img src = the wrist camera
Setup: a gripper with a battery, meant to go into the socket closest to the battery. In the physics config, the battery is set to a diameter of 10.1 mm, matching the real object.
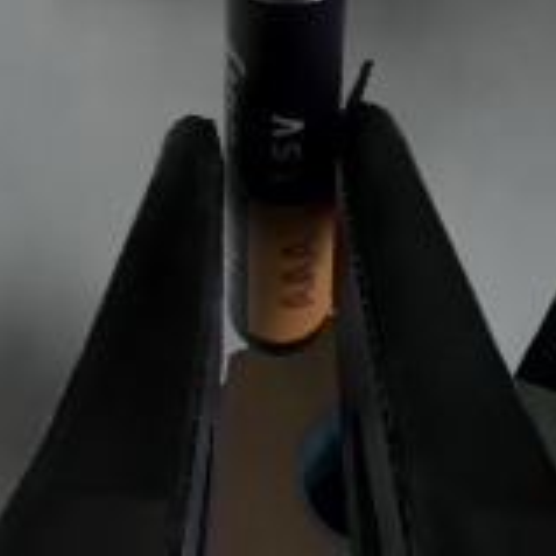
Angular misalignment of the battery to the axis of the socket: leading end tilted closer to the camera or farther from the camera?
Closer
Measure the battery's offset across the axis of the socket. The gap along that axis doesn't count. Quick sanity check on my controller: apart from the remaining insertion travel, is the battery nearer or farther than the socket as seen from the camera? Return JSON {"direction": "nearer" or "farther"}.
{"direction": "farther"}
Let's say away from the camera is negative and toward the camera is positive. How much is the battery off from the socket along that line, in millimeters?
-3 mm
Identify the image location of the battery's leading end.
[278, 309]
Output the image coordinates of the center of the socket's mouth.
[355, 472]
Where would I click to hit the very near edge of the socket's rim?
[355, 539]
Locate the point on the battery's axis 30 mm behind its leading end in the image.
[283, 80]
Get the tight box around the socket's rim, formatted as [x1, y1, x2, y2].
[302, 410, 409, 539]
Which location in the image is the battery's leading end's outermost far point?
[281, 259]
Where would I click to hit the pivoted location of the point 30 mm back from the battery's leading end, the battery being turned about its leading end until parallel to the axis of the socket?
[280, 89]
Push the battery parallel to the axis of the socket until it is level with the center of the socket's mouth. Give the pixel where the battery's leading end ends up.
[277, 426]
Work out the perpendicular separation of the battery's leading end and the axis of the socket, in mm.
9 mm
